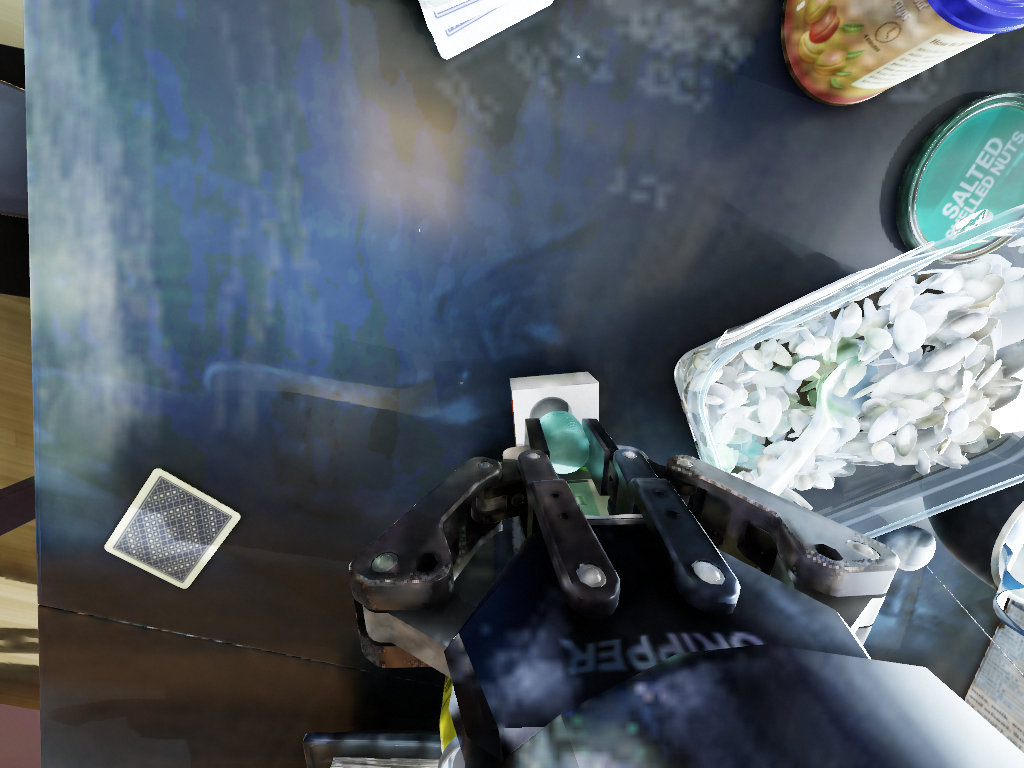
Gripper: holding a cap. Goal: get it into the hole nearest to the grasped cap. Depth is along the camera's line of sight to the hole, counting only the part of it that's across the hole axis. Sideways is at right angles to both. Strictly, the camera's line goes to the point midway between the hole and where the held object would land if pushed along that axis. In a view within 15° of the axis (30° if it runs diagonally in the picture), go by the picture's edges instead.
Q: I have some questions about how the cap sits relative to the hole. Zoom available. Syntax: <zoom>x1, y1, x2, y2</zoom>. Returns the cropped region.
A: <zoom>500, 380, 600, 480</zoom>
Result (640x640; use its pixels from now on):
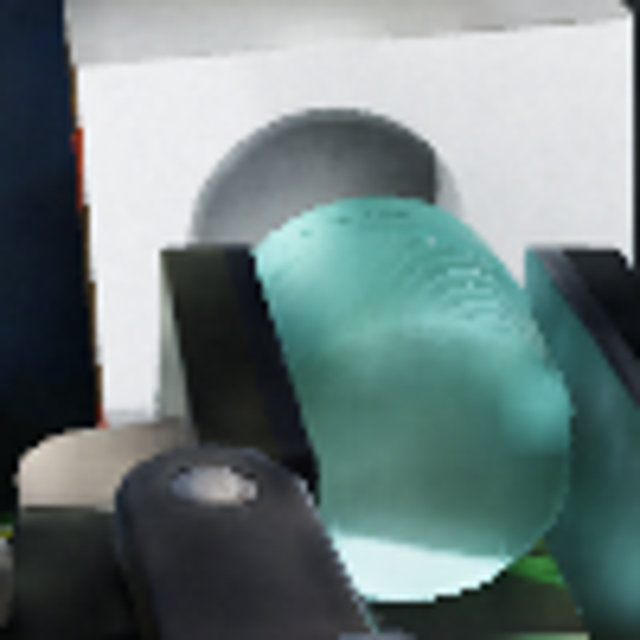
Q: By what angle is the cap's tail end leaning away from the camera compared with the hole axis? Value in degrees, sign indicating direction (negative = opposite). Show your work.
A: Leading end at (368, 328)
20 mm back along its center line: (413, 462)
If it were straight, that would be at (415, 441)
The difference has a component of 19.2 px away from the camera
At about 11.82 px/mm, that's 19.2 / 11.82 = 1.6 mm
Its tail end leans asin(1.6 / 20) = 5° that way, so its leading end points toward the camera
=> 5
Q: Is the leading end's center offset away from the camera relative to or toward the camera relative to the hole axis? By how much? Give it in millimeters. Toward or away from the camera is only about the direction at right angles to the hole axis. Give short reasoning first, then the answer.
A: Leading end at (368, 328), hole at (327, 240)
Gap along the axis ≈ 23.0 mm
Pushed straight in, it lands at (325, 224)
Its miss has a component of 15.0 px toward the camera
Scale that way ≈ 9.69 px/mm
Offset = 15.0 / 9.69 = 1.5 mm
=> 1.5 mm toward
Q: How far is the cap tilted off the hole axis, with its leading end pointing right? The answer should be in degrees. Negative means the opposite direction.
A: 2
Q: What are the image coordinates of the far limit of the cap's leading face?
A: (417, 443)
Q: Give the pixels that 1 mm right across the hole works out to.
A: 10.5
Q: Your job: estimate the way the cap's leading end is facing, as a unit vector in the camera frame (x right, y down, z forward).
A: [-0.04, -0.37, 0.93]
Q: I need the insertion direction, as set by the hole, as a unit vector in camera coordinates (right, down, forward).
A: [-0.04, -0.29, 0.96]
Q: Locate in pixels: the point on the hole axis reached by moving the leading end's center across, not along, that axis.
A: (370, 345)
